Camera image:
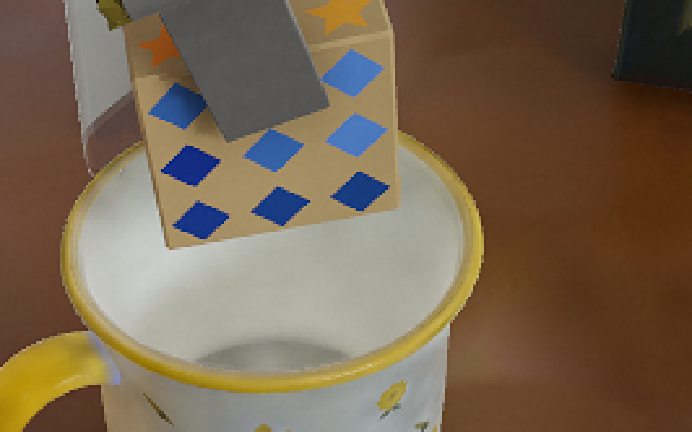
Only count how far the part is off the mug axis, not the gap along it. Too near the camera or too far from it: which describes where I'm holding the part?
Too far from it.
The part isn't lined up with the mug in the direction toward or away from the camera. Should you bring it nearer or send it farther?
Nearer
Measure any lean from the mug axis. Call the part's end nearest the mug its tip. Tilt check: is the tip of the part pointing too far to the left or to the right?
right
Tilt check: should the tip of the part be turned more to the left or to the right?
left
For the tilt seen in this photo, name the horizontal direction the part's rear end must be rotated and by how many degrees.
Right, 4°
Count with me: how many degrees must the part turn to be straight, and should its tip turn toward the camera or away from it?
7 degrees, toward the camera.
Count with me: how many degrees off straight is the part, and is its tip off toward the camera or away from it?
7 degrees, away from the camera.
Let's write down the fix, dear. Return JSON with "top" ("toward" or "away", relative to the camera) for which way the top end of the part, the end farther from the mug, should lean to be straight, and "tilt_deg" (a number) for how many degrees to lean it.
{"top": "away", "tilt_deg": 7}
